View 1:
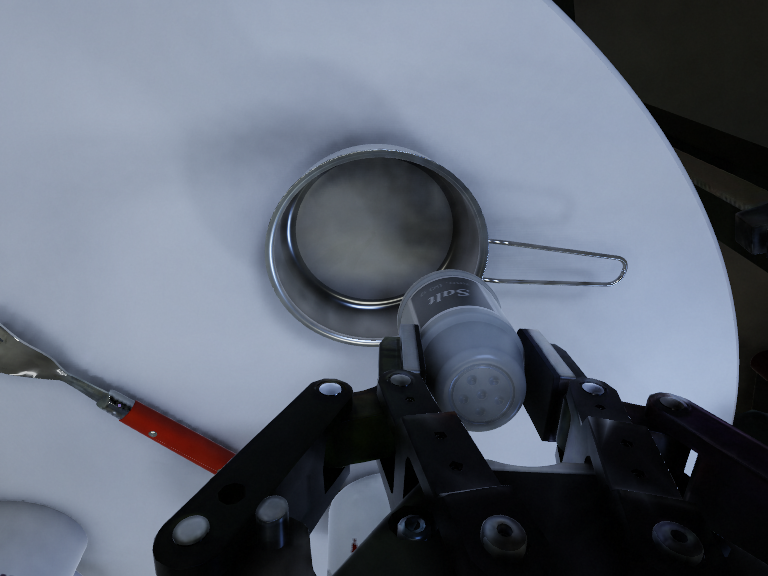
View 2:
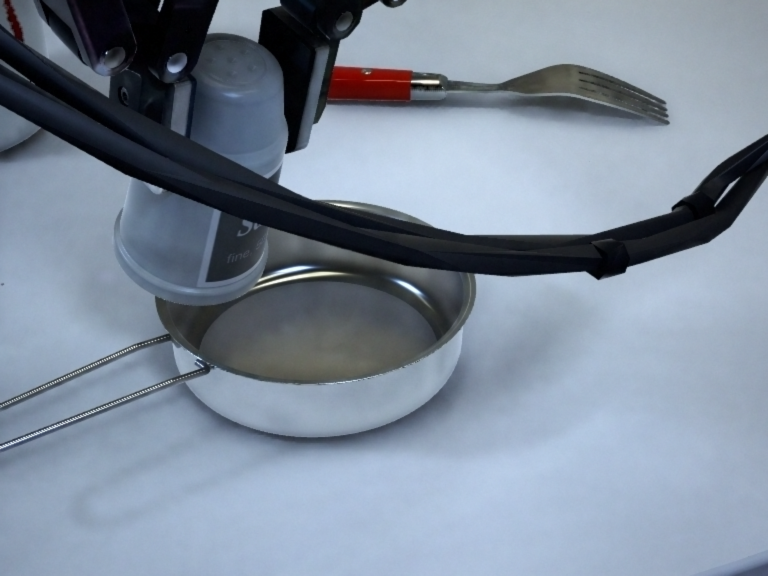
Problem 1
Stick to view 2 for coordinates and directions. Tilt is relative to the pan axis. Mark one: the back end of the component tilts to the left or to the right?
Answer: right
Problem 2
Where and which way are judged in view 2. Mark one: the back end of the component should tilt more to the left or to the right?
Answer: left
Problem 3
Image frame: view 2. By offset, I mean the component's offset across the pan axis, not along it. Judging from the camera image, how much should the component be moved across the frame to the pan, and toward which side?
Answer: 37.5 mm toward the right
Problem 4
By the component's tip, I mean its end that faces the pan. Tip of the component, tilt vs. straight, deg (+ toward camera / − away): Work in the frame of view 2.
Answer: -13°
